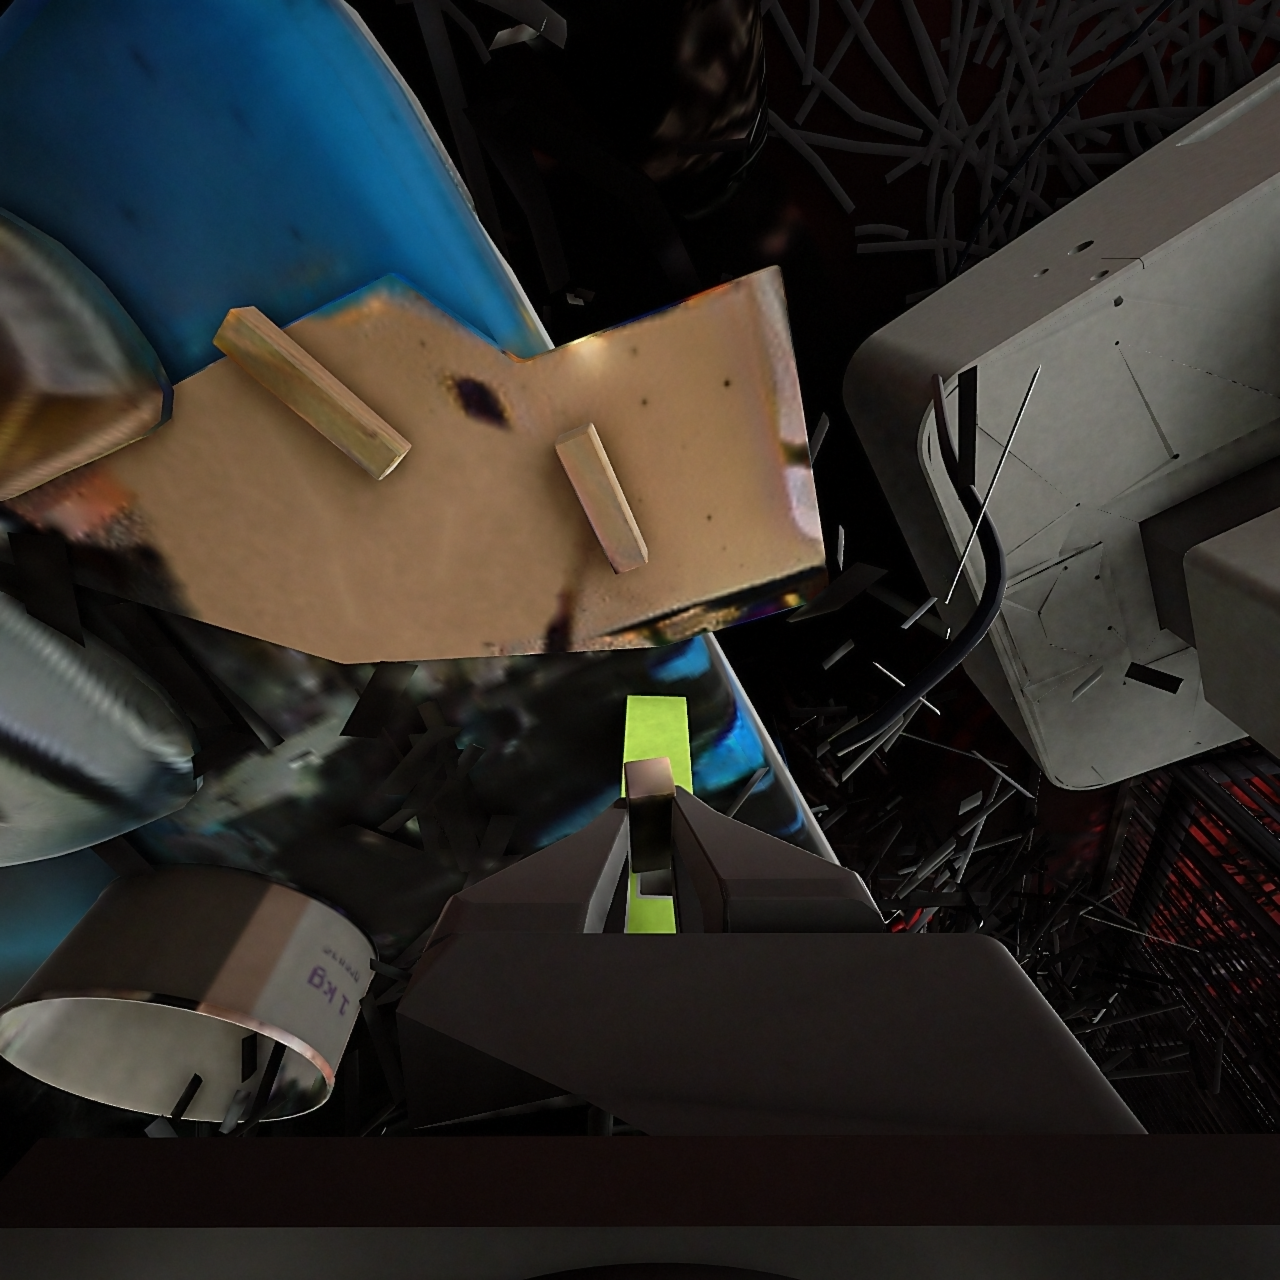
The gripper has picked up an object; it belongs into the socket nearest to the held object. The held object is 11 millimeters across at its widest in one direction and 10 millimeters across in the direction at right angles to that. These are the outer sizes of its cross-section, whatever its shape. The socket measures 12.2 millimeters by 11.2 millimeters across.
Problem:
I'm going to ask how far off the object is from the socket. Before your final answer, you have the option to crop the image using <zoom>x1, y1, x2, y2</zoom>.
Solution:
<zoom>510, 780, 700, 970</zoom>
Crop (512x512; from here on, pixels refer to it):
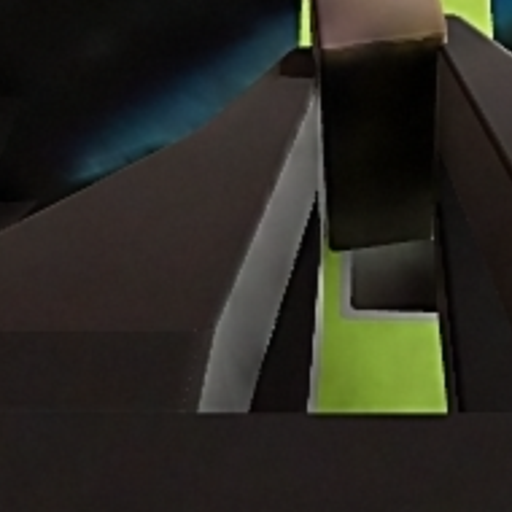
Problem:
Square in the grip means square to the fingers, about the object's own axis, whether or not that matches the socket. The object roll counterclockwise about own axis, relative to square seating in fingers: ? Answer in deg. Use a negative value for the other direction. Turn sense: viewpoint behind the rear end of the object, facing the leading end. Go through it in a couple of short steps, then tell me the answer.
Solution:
Across its leading end, its midline runs from [323, 208] to [427, 193]
Square in the fingers, that would run from [322, 200] to [428, 200]
So it's rolled about 8° counterclockwise
Answer: 8
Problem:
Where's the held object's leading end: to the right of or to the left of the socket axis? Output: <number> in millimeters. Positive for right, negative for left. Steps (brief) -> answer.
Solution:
Leading end at [375, 200], socket at [410, 261]
Gap along the axis ≈ 3.5 mm
Pushed straight in, it lands at [374, 221]
Its miss has a component of 38.0 px left
Scale that way ≈ 9.57 px/mm
Offset = 38.0 / 9.57 = 4.0 mm
Answer: -4.0
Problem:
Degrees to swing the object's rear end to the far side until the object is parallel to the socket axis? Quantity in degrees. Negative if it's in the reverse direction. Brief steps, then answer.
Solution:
If it were straight, the object would be seen about 35° from end-on
It's seen about 25° from end-on
Its rear end leans 35 - 25 = 10° to the near side, so its leading end points to the far side
Answer: 10
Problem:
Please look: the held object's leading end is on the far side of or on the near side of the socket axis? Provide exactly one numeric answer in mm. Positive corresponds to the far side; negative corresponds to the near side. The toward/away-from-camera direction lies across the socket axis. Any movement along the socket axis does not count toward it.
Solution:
4.3
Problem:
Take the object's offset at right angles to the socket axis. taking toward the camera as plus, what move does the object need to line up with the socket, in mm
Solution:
+4.3 mm
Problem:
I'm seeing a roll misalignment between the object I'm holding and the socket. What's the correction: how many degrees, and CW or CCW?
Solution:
9° CW
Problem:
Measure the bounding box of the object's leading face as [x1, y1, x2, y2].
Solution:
[317, 148, 435, 255]
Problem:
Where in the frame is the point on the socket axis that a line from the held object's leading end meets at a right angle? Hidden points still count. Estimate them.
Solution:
[411, 240]
